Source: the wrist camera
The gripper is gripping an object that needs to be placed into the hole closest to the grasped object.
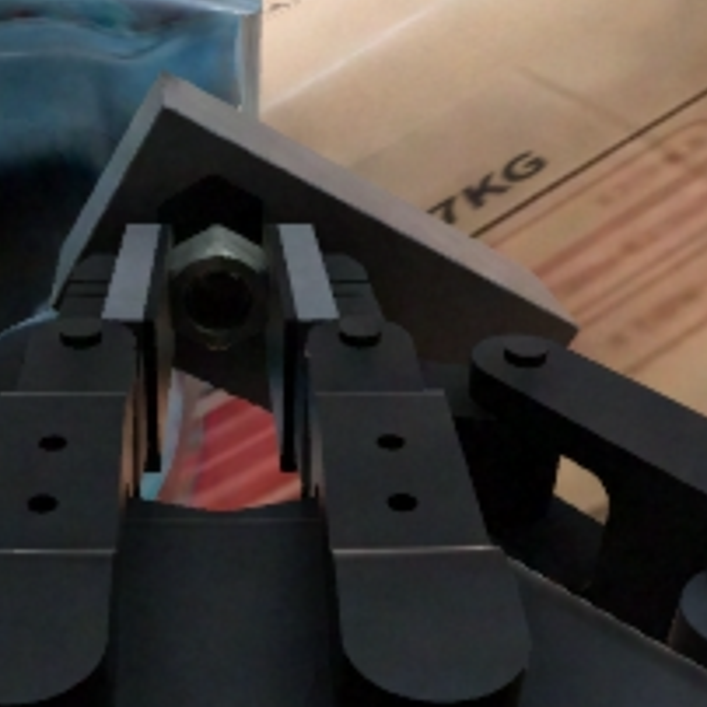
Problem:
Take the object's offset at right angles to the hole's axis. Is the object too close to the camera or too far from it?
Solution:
Too far
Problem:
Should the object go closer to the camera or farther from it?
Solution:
Closer
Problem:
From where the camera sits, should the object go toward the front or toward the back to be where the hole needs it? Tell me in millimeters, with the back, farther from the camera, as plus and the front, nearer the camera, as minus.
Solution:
-6 mm
